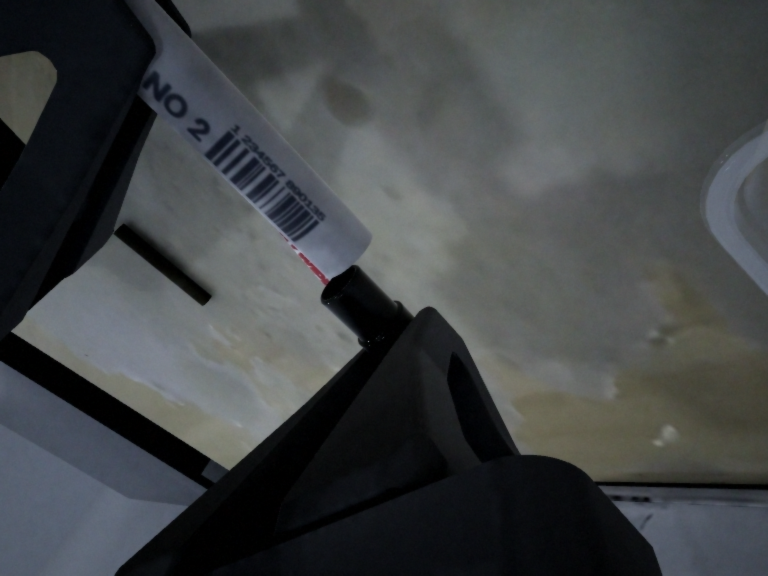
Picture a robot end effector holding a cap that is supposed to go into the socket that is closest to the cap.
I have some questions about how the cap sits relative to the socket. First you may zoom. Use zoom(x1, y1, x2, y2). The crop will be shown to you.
zoom(240, 160, 410, 330)
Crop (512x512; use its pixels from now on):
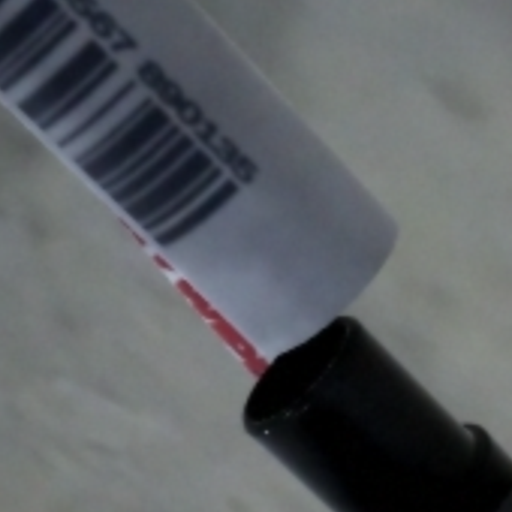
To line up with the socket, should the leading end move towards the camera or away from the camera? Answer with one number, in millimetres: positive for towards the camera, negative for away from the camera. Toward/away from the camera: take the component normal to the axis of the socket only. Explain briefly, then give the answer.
Leading end at (295, 369), socket at (328, 285)
Gap along the axis ≈ 2.9 mm
Pushed straight in, it lands at (269, 343)
Its miss has a component of 0.9 px away from the camera
Scale that way ≈ 4.0 px/mm
Offset = 0.9 / 4.0 = 0.2 mm
Final answer: +0.2
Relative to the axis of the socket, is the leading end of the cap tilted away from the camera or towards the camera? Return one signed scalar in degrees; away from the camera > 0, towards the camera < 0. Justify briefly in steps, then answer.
Leading end at (295, 369)
10 mm back along its center line: (384, 455)
If it were straight, that would be at (384, 456)
The difference has a component of 0.5 px away from the camera
At about 5.1 px/mm, that's 0.5 / 5.1 = 0.1 mm
Its back end leans asin(0.1 / 10) = 1° that way, so its leading end points towards the camera
Final answer: -1
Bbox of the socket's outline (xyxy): [269, 226, 390, 346]
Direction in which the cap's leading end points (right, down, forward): [-0.65, -0.66, -0.39]
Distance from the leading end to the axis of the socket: 6.1 mm
